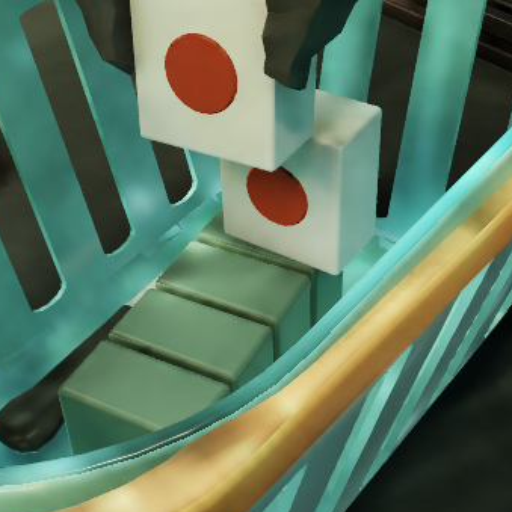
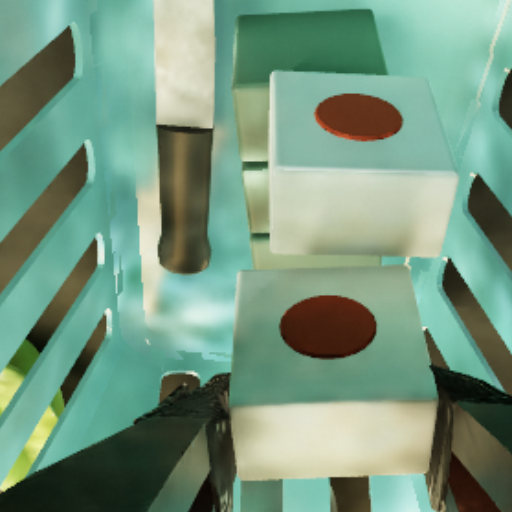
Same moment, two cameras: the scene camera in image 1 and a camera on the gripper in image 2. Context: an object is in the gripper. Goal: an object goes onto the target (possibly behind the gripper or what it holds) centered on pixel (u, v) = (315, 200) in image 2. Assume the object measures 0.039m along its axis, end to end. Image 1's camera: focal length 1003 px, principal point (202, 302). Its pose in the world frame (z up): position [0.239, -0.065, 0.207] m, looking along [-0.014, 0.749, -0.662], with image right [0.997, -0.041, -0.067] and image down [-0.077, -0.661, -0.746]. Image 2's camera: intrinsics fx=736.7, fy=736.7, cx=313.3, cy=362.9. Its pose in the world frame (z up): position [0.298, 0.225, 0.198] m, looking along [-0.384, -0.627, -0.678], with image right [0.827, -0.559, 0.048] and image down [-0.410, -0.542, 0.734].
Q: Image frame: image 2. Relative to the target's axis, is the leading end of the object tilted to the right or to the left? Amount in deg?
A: Right, 0.3 degrees
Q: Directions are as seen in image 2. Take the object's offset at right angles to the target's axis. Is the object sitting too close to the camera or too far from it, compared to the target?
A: Too close
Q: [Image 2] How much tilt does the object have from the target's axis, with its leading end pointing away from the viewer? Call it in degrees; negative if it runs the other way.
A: 4.5
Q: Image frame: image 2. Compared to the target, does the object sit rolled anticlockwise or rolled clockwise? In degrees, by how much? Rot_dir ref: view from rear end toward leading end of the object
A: Clockwise, 1.2 degrees
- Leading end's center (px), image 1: (226, 136)
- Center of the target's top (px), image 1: (232, 277)
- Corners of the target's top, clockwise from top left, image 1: (191, 237), (312, 274), (277, 322), (152, 280)
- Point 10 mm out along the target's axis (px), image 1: (230, 246)
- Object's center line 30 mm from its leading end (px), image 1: (224, 10)
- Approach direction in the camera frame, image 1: [0.07, 0.75, 0.66]
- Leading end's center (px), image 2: (323, 303)
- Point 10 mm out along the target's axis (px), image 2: (317, 224)
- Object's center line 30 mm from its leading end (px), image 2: (331, 405)
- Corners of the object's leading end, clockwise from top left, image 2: (236, 267), (409, 261), (402, 337), (244, 342)
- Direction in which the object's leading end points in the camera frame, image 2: [-0.04, -0.68, 0.73]
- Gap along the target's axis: 40.8 mm
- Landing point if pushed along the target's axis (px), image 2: (314, 193)
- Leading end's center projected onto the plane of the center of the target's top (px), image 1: (234, 272)
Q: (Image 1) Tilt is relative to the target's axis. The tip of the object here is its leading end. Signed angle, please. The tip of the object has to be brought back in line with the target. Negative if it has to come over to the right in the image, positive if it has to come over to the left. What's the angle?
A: -1.9°
